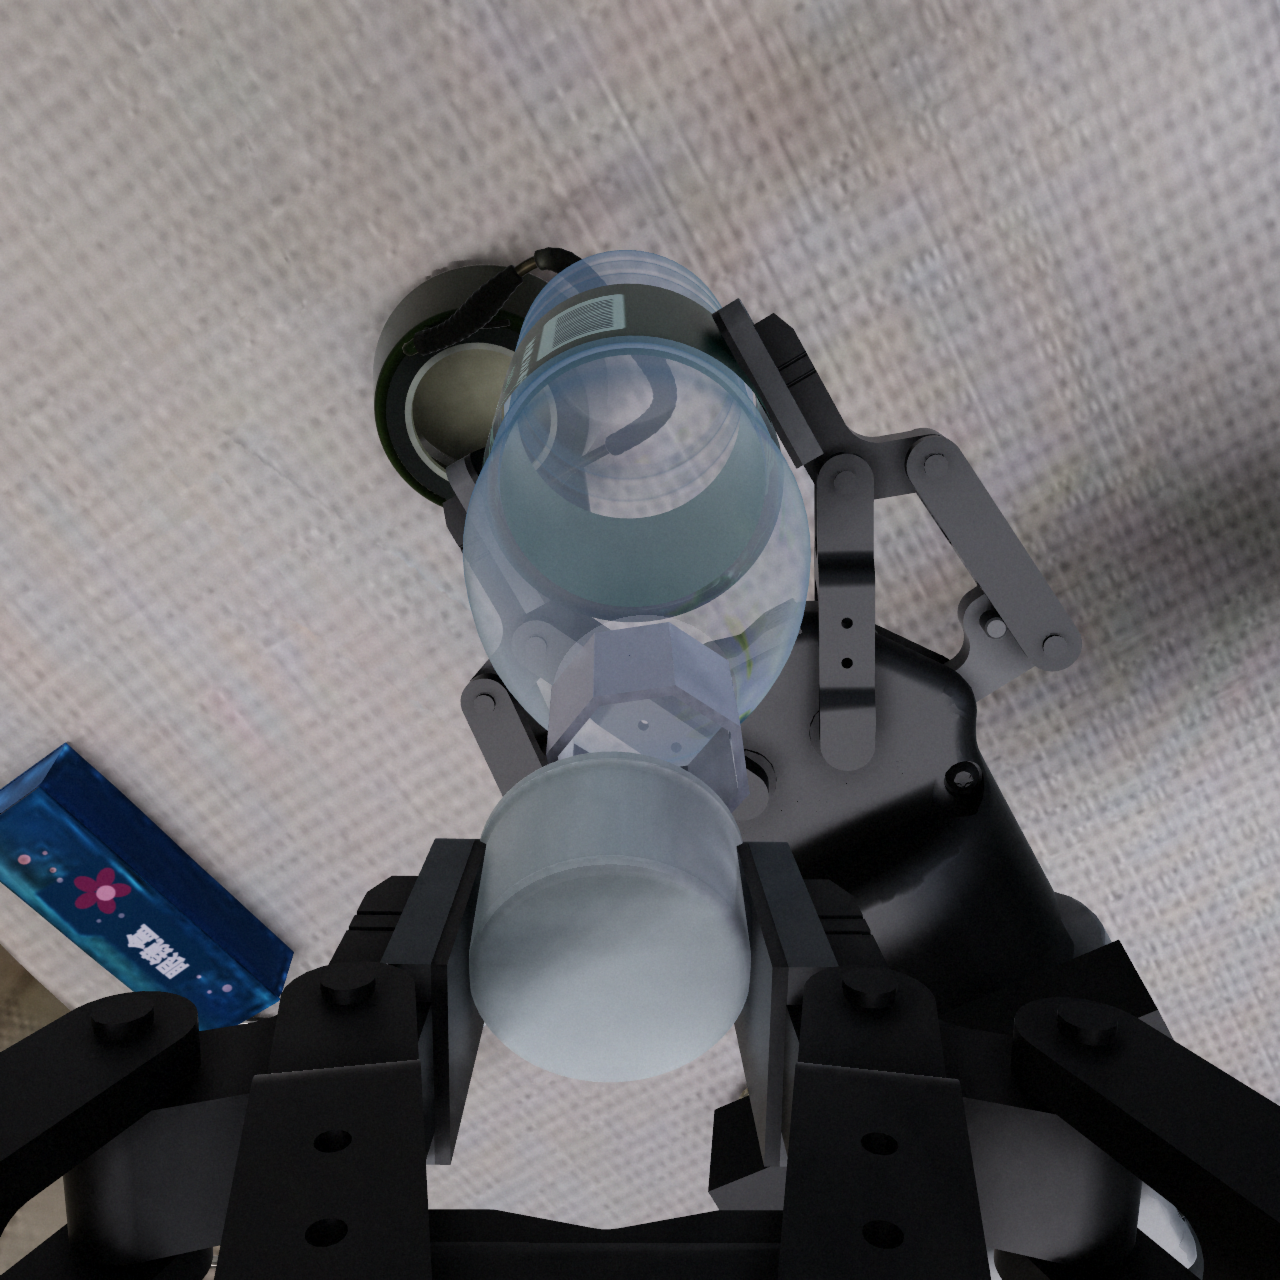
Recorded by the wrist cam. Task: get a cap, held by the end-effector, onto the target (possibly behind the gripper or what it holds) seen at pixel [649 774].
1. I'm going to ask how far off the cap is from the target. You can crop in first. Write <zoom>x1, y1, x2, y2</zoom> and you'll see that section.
<zoom>370, 590, 910, 1130</zoom>
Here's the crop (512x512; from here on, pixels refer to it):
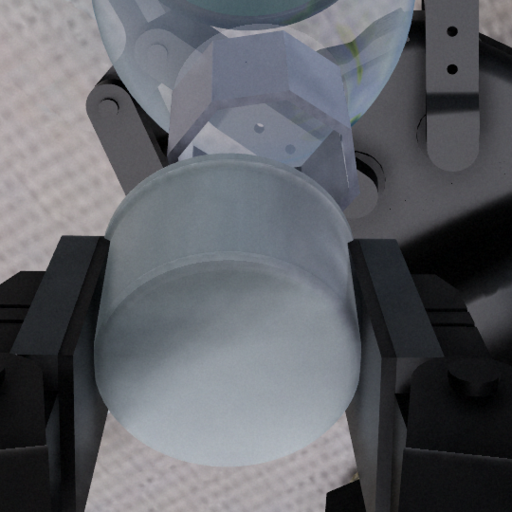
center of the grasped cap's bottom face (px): (228, 260)
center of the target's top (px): (264, 175)
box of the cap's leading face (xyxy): [101, 151, 354, 360]
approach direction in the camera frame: [-0.02, -0.47, 0.88]
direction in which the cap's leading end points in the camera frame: [-0.01, -0.43, 0.90]
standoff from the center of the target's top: 8 mm
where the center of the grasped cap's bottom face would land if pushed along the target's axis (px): (228, 227)
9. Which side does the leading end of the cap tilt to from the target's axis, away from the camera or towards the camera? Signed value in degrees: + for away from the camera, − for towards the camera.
2
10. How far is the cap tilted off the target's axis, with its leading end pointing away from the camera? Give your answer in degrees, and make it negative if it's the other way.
2
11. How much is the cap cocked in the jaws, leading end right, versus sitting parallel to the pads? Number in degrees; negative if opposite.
0
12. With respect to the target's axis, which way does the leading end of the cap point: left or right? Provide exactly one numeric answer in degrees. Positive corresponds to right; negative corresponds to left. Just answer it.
0
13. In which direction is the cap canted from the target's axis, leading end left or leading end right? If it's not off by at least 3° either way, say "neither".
neither
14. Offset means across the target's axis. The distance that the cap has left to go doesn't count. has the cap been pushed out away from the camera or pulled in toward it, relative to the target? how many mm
pushed out away from the camera, 9 mm
